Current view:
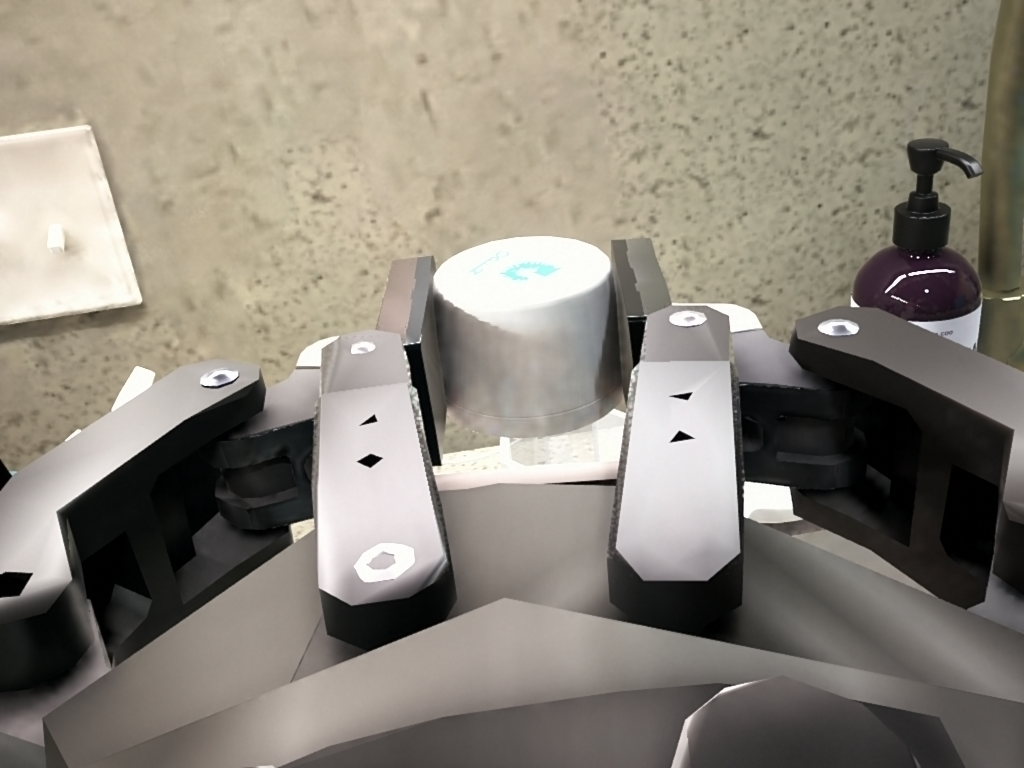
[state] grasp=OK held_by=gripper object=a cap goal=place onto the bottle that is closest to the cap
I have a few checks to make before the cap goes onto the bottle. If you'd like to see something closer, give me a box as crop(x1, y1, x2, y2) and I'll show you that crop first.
crop(380, 230, 730, 580)
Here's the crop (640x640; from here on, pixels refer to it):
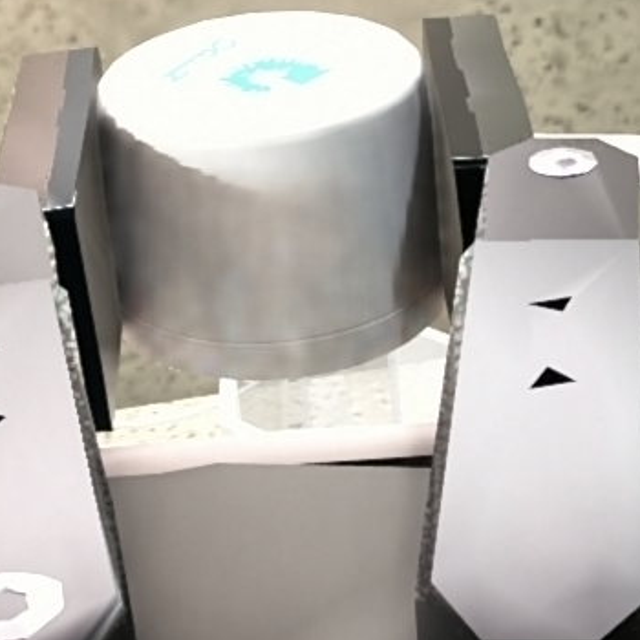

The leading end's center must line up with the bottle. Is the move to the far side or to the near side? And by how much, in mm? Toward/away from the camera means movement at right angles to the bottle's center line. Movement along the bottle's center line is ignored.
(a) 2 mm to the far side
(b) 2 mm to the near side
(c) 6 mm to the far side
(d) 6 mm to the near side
b

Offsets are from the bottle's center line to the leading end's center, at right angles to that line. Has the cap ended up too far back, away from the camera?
Yes

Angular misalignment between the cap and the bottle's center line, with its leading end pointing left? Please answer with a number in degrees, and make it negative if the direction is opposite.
0

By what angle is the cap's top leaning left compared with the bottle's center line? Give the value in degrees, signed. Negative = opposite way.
0

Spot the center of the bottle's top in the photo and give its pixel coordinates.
[349, 383]

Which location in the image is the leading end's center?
[280, 293]

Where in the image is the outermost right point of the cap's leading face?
[451, 277]

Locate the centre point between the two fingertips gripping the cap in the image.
[268, 128]

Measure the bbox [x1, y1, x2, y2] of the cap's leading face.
[111, 215, 451, 383]

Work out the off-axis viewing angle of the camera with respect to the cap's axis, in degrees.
61°

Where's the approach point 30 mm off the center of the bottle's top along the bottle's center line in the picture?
[325, 99]

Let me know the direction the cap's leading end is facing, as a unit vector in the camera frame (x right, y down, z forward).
[0.10, 0.87, 0.48]

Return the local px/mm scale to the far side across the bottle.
5.4

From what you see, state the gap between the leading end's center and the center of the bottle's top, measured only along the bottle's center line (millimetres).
10 mm

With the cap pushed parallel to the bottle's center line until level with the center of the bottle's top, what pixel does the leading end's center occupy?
[289, 379]

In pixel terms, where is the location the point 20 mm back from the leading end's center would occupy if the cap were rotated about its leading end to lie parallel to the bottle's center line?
[260, 100]
